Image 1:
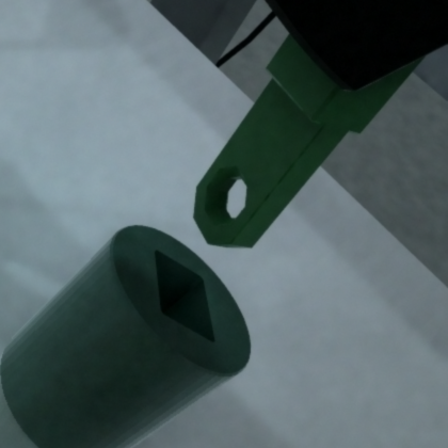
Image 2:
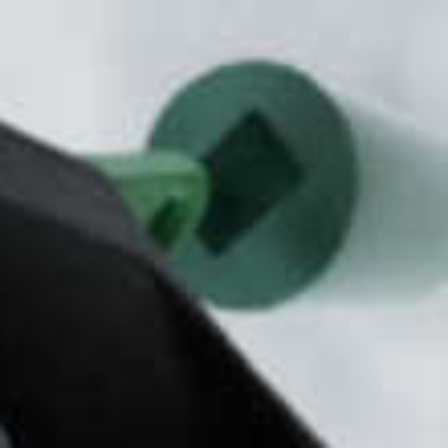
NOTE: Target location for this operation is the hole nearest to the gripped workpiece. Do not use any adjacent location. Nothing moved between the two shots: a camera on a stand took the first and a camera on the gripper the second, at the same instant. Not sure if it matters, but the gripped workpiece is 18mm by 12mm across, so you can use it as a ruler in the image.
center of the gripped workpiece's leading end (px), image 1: [210, 232]
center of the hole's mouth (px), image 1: [183, 293]
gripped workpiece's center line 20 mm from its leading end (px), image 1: [264, 160]
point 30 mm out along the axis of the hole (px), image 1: [285, 207]
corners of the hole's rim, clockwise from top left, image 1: [154, 248], [202, 277], [215, 343], [161, 312]
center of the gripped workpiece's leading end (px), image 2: [181, 212]
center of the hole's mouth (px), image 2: [234, 183]
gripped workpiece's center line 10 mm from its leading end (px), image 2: [147, 217]
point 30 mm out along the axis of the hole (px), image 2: [114, 158]
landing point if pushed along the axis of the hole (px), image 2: [235, 220]
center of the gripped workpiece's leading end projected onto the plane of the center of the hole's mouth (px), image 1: [165, 273]
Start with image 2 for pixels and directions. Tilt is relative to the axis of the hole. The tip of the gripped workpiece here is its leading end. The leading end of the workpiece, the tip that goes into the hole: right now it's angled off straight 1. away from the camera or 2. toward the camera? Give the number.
1
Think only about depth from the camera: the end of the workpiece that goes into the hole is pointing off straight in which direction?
Away from the camera
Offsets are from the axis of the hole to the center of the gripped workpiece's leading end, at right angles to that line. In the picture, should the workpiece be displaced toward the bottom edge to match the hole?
No
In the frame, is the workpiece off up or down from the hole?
down
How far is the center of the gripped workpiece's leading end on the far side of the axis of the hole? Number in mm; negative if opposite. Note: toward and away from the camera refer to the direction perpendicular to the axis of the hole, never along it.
-1.4
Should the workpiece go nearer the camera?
No
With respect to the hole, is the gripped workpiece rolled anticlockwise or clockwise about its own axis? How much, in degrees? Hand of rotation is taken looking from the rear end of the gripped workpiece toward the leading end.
17° anticlockwise
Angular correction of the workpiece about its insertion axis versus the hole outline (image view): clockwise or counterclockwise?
clockwise
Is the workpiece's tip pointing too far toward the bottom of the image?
No
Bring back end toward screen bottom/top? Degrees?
Toward screen top, 8°
